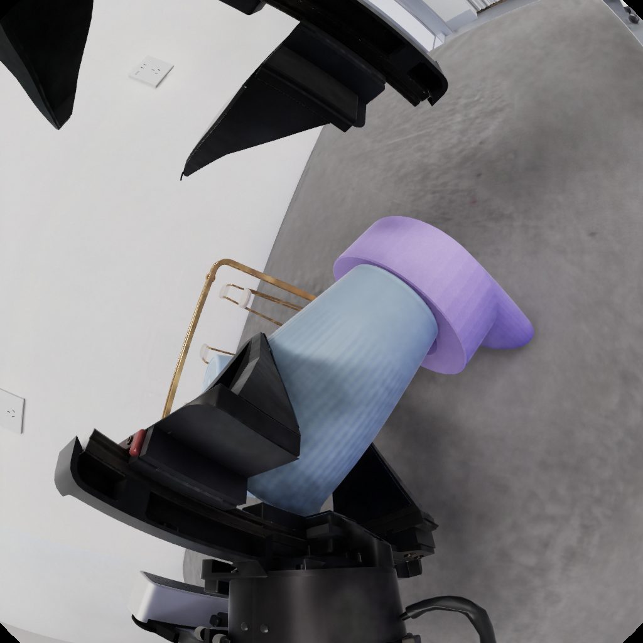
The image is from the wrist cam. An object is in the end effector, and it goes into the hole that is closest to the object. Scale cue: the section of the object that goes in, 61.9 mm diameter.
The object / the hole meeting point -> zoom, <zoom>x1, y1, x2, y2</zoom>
<zoom>220, 190, 530, 500</zoom>
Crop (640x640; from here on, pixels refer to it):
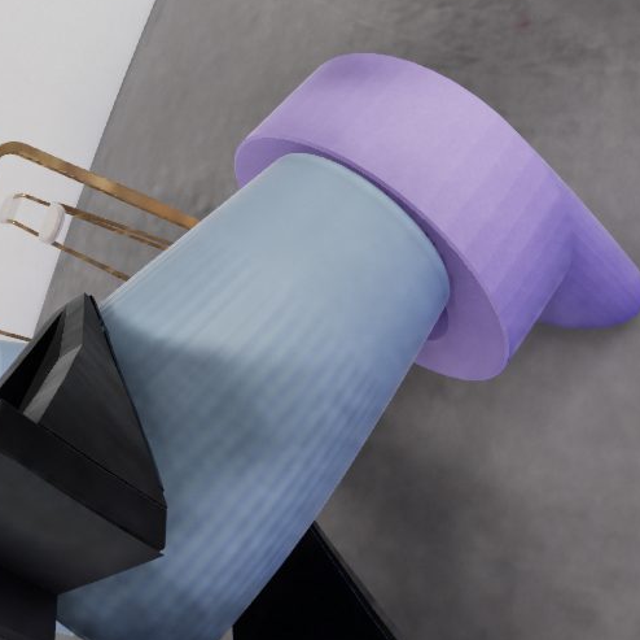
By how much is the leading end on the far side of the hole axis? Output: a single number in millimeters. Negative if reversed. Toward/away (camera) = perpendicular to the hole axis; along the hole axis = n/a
-23.4
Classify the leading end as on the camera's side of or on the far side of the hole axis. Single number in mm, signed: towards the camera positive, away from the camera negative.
23.4
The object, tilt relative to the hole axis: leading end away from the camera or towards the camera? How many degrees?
1 degree towards
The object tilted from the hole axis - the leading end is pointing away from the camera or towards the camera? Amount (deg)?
1 degree towards
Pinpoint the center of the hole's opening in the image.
[361, 269]
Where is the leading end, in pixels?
[360, 233]
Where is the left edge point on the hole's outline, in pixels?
[281, 200]
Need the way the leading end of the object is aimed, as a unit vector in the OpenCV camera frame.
[0.67, -0.73, 0.17]
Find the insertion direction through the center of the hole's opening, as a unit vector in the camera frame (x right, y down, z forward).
[0.67, -0.71, 0.19]
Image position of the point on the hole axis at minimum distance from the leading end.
[358, 272]
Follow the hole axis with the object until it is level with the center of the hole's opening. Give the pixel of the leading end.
[363, 229]
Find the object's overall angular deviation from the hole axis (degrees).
2
